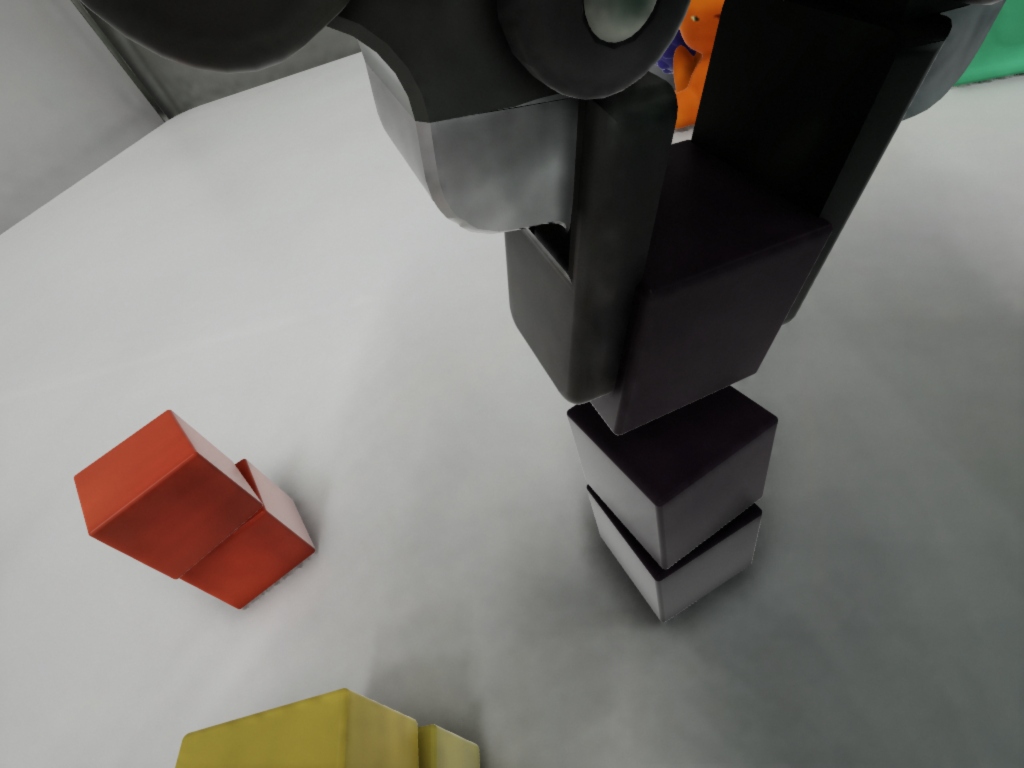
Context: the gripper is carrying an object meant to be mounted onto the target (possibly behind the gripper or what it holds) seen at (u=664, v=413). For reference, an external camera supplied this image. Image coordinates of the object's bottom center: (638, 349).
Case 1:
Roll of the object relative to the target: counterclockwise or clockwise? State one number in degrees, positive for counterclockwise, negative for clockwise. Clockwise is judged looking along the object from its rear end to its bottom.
-5

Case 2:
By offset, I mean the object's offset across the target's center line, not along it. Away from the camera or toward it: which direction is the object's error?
Away from the camera.

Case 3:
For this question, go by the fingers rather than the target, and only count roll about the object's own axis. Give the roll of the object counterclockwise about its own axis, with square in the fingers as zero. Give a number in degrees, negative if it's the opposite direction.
1

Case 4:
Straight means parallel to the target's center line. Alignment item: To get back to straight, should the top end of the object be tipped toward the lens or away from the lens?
The top end should be tipped 2° away from the lens.

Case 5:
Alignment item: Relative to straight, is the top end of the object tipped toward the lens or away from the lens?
The top end is tipped 2° toward the lens.

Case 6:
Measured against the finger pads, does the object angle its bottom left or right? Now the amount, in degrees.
0°

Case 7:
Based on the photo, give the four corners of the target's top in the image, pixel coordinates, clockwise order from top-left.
(563, 410), (669, 341), (782, 416), (658, 507)

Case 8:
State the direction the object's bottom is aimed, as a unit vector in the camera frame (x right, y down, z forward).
[0.04, 0.64, 0.77]

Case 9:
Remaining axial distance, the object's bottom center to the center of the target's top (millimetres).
14 mm

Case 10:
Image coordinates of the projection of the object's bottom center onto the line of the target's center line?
(660, 357)

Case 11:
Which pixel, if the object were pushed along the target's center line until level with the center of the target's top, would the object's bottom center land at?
(644, 404)
